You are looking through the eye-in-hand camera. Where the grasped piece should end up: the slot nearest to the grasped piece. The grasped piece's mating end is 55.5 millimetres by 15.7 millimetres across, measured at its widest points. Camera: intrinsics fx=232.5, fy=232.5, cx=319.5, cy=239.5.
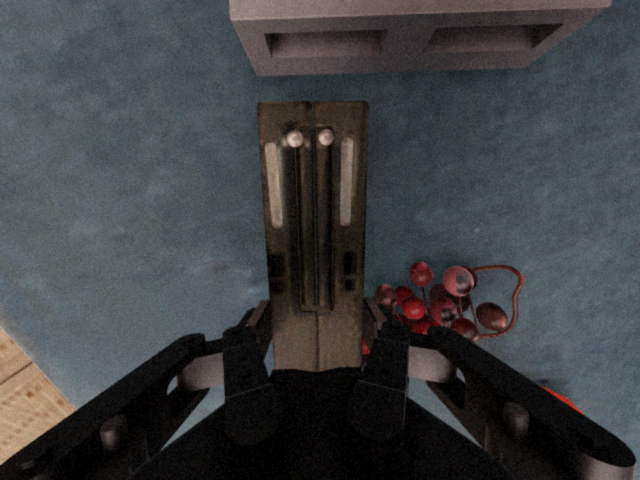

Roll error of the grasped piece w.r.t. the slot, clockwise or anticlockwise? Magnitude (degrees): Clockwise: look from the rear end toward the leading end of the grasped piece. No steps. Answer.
clockwise, 1.5 degrees

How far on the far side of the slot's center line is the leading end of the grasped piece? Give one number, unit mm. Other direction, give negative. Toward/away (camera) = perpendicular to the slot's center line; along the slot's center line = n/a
6

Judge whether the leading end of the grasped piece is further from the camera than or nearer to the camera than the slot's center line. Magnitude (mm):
further, 6 mm

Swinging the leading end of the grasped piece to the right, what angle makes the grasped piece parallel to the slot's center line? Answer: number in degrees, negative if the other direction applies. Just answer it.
-0.5

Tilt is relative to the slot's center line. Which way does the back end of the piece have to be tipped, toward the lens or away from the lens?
Toward the lens

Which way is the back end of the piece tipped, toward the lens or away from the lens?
Away from the lens

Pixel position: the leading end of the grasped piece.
(312, 105)

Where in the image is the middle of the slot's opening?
(326, 44)

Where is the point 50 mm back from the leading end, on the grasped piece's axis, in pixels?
(314, 202)

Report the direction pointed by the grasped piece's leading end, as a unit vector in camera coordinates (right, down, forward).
[-0.02, -0.98, -0.21]

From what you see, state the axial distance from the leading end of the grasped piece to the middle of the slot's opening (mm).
25 mm

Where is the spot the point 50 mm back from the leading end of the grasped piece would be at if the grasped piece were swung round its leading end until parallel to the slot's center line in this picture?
(315, 203)
